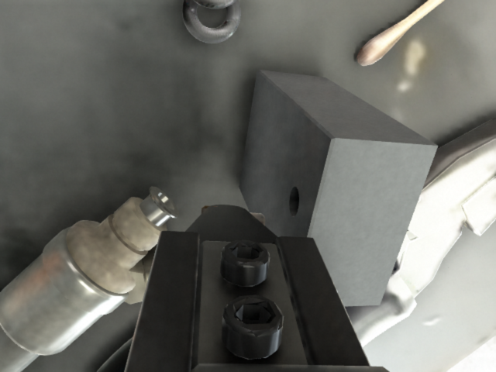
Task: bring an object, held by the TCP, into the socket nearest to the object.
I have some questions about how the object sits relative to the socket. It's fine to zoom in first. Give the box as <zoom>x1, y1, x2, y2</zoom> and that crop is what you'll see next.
<zoom>210, 160, 330, 280</zoom>
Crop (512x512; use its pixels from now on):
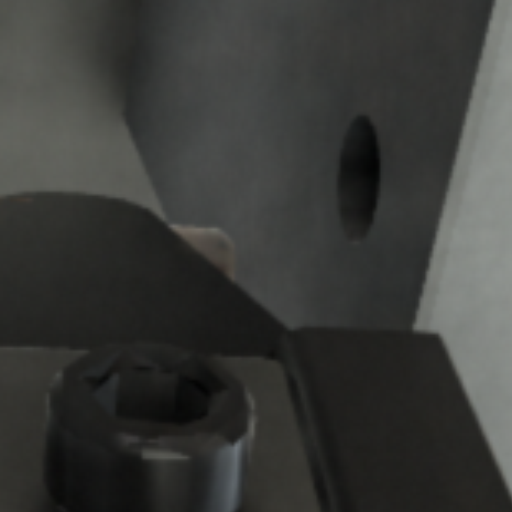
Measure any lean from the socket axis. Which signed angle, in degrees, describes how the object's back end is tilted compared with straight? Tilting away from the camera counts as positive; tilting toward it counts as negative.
+11.7°
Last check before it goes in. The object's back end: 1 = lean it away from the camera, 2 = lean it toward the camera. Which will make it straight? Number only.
2
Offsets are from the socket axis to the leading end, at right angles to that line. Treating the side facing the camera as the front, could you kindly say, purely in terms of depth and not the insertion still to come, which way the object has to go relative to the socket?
Toward the front
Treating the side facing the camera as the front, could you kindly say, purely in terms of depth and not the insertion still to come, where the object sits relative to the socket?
Behind it
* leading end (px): (233, 270)
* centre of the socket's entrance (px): (358, 178)
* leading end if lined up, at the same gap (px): (298, 176)
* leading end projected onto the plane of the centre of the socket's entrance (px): (287, 271)
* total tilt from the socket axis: 11.7°
